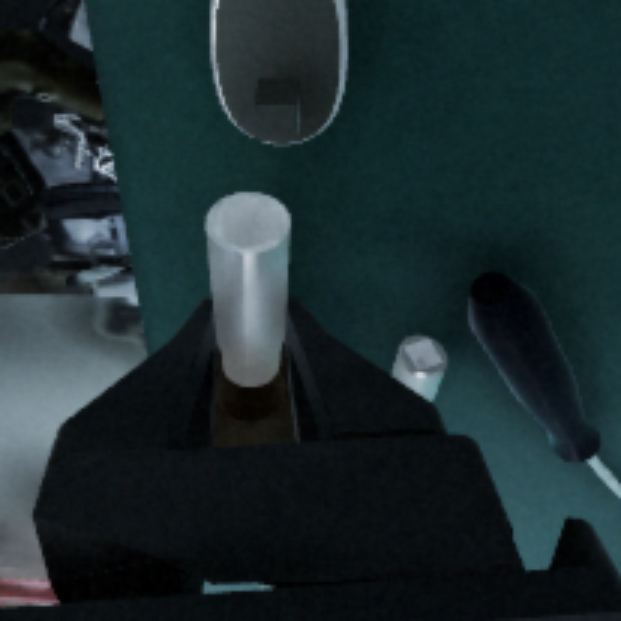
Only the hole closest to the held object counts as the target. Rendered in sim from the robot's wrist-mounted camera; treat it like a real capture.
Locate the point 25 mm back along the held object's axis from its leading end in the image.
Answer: (250, 316)

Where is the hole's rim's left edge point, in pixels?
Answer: (214, 389)

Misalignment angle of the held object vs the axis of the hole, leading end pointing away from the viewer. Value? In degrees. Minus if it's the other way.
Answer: 2

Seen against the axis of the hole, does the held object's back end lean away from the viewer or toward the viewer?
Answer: toward

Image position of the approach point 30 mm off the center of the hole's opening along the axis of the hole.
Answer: (249, 328)

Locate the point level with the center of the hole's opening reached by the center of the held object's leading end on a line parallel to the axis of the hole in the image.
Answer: (251, 364)

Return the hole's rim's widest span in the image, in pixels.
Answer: 72 px

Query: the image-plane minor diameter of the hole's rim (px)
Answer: 63 px

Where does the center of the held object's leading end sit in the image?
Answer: (251, 362)

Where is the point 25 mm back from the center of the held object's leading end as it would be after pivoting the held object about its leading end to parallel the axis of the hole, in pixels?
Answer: (250, 313)

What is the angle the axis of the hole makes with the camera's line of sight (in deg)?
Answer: 31°

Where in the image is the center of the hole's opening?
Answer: (250, 388)

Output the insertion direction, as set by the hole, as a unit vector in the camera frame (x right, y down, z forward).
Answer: [-0.03, 0.74, 0.67]

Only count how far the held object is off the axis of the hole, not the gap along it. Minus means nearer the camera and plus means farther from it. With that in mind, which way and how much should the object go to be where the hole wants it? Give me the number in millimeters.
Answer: -8.3 mm

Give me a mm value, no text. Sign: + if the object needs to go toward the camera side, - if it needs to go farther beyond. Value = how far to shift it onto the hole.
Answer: 8.3

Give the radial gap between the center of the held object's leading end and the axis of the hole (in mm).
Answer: 8.3 mm
